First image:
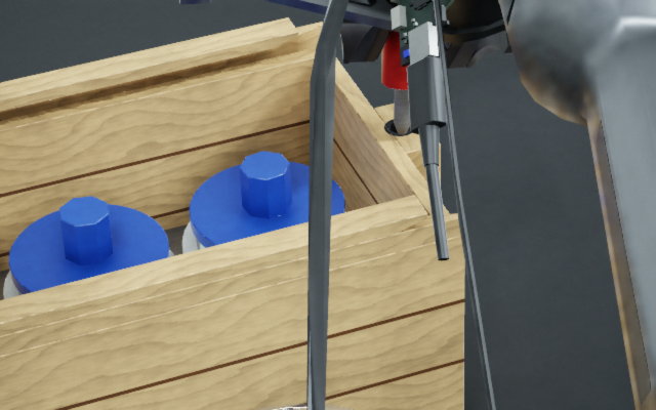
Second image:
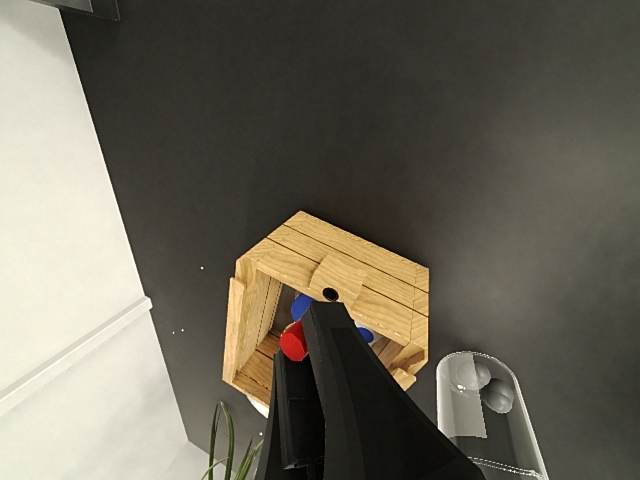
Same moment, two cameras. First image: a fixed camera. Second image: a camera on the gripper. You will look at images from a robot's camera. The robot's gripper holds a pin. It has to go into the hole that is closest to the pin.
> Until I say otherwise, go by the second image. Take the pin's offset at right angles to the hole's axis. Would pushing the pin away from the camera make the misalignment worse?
Yes

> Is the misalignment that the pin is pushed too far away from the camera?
Yes

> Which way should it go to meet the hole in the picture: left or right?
Left

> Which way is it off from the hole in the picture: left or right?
Right

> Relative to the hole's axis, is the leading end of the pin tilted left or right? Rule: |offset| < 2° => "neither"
right

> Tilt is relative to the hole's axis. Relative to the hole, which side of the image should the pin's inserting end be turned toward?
Left

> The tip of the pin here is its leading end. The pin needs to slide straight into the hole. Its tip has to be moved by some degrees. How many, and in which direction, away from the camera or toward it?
7 degrees, toward the camera.

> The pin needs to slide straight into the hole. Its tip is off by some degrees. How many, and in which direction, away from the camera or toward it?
7 degrees, away from the camera.

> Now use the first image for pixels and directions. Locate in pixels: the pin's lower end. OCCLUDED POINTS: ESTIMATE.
(402, 133)

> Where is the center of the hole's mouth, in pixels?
(400, 127)

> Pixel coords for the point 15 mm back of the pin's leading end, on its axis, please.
(403, 92)

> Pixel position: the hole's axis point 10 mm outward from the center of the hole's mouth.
(399, 103)

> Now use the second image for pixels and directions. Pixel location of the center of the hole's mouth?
(330, 294)

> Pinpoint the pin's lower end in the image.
(337, 303)

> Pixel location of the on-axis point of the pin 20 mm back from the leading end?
(320, 319)

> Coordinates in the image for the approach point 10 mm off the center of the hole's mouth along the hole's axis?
(324, 305)

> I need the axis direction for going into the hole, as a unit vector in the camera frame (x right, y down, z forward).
[0.37, -0.44, 0.81]

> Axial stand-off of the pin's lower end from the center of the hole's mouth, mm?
2 mm

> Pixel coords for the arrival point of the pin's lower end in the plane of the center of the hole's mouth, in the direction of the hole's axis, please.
(338, 301)

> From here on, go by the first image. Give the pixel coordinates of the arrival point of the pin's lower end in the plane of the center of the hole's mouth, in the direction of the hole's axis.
(402, 138)

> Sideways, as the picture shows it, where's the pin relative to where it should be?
Too far right
